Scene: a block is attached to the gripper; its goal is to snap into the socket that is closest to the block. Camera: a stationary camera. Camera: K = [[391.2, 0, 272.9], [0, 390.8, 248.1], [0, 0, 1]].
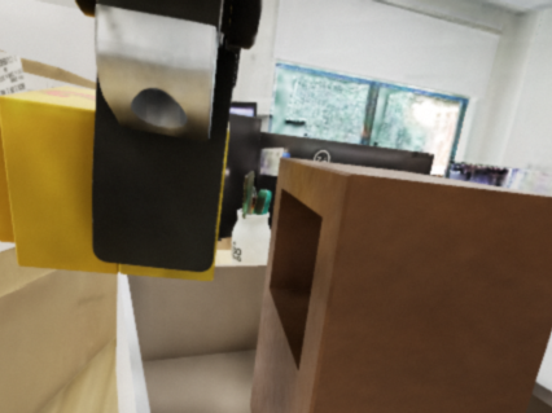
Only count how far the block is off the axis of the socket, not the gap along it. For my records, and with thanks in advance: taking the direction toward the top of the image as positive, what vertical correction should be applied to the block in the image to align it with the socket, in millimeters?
-20 mm
